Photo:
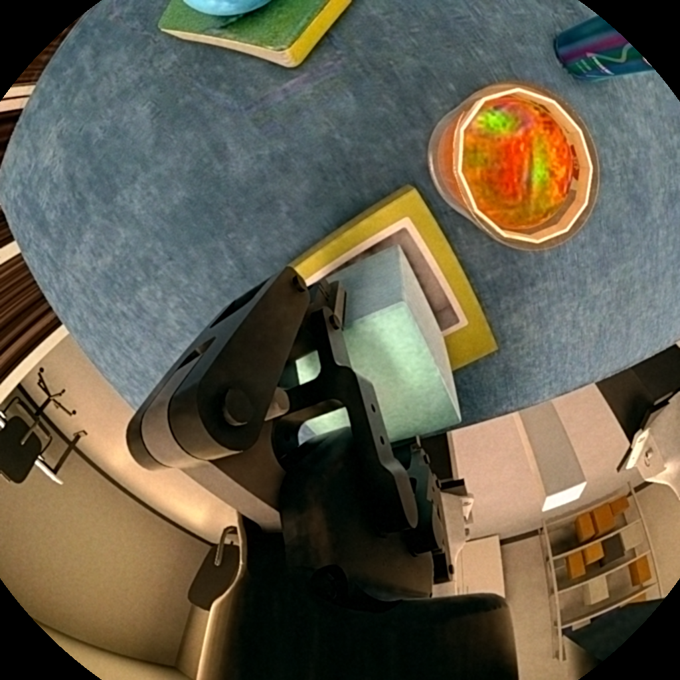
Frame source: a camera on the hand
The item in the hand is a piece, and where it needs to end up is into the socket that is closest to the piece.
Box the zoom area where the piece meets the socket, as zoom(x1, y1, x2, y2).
zoom(220, 140, 500, 420)
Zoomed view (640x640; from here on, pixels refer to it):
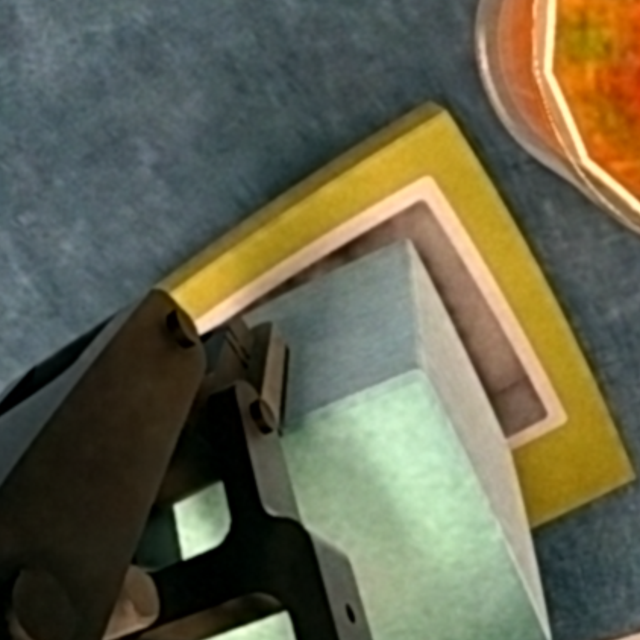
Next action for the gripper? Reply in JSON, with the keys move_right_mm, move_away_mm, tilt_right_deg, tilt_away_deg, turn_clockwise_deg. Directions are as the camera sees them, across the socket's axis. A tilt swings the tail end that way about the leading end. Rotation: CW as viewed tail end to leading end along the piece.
{"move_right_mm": 8.0, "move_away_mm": -6.5, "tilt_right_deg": 1, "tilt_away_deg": 0, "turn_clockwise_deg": -5}
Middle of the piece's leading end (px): (345, 402)
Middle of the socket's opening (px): (374, 379)
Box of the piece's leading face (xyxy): [167, 232, 510, 532]
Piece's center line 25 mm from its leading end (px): (340, 455)
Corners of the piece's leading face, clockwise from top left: (167, 354), (406, 232), (510, 451), (296, 532)
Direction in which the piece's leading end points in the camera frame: [0.13, -0.58, 0.81]
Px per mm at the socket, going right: 3.7
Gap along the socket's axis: 2 mm
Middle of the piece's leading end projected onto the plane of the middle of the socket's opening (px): (345, 399)
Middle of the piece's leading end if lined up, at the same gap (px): (374, 382)
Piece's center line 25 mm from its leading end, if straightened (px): (342, 454)
